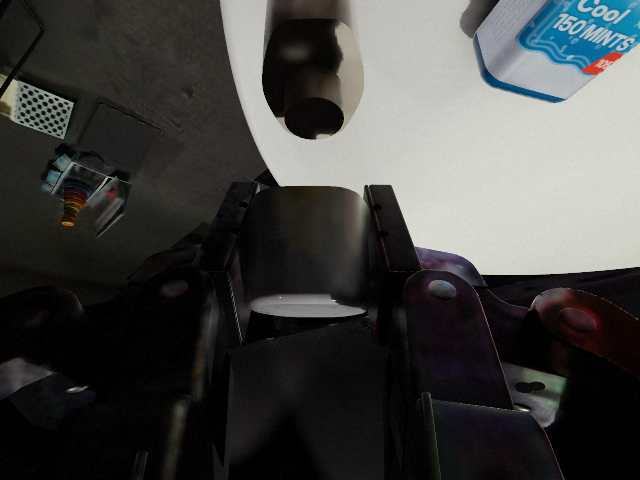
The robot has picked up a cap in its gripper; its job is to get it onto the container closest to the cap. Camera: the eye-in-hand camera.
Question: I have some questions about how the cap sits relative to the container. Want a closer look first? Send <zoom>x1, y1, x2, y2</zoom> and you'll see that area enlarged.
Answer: <zoom>180, 40, 530, 390</zoom>
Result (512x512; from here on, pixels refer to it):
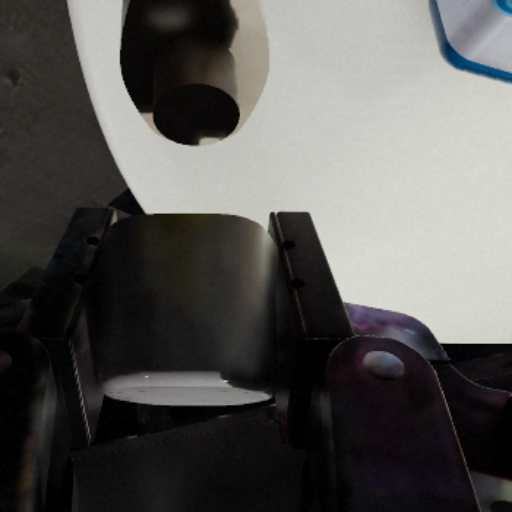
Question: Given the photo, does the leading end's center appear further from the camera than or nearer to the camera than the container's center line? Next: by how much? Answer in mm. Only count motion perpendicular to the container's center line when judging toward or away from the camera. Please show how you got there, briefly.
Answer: Leading end at (191, 266), container at (197, 117)
Gap along the axis ≈ 34.2 mm
Pushed straight on, it lands at (189, 117)
Its miss has a component of 0.2 px nearer to the camera
Scale that way ≈ 3.42 px/mm
Offset = 0.2 / 3.42 = 0.1 mm
Final answer: nearer, 0.1 mm
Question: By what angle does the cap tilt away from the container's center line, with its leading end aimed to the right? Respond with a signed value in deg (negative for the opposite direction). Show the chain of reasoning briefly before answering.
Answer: Leading end at (191, 266)
20 mm back along its center line: (190, 378)
If it were straight, that would be at (192, 376)
The difference has a component of 2.2 px to the left
At about 5.98 px/mm, that's 2.2 / 5.98 = 0.4 mm
Its rear end leans asin(0.4 / 20) = 1° that way, so its leading end points to the right
Final answer: 1
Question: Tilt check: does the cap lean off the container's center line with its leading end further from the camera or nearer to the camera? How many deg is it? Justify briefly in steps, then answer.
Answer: Leading end at (191, 266)
20 mm back along its center line: (190, 378)
If it were straight, that would be at (192, 376)
The difference has a component of 3.1 px further from the camera
At about 1.36 px/mm, that's 3.1 / 1.36 = 2.3 mm
Its rear end leans asin(2.3 / 20) = 7° that way, so its leading end points nearer to the camera
Final answer: nearer, 7°
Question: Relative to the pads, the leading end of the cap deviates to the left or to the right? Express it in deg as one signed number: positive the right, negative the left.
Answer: 0
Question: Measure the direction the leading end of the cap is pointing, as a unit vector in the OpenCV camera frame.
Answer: [0.00, -0.96, 0.28]
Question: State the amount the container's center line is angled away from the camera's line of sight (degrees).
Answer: 48°
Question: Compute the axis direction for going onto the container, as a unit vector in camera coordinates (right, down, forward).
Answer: [-0.02, -0.92, 0.38]
